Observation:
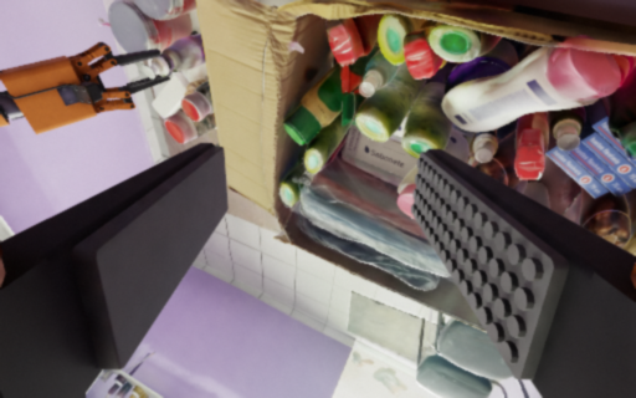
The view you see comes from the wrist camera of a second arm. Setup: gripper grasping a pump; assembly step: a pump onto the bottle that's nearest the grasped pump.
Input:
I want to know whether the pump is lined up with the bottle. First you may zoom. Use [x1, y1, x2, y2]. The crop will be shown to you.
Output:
[110, 20, 240, 150]
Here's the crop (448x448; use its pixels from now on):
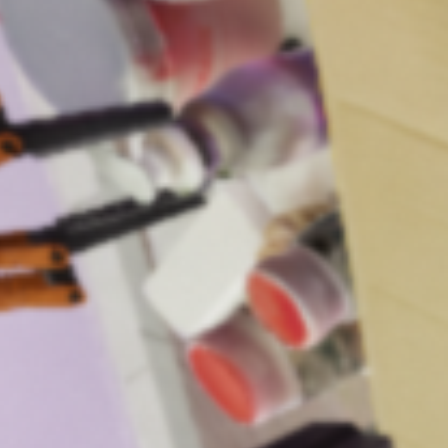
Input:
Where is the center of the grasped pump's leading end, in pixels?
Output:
[179, 155]
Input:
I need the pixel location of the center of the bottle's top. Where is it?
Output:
[191, 148]
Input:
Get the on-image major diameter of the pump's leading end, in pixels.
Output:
75
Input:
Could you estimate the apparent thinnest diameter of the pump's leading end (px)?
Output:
37
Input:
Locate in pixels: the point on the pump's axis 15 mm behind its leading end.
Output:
[154, 167]
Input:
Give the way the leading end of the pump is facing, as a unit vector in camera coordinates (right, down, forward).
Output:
[0.48, -0.62, 0.63]
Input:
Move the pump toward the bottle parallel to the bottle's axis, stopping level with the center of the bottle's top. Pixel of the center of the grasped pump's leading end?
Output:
[191, 150]
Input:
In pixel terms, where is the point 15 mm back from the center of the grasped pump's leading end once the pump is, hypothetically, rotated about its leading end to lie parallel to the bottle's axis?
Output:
[154, 165]
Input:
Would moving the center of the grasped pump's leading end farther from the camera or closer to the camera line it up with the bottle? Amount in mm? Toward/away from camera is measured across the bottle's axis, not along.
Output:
Can't tell exactly from this view: probably between 5.0 mm closer and 9.0 mm farther. A closer look or another angle would help.
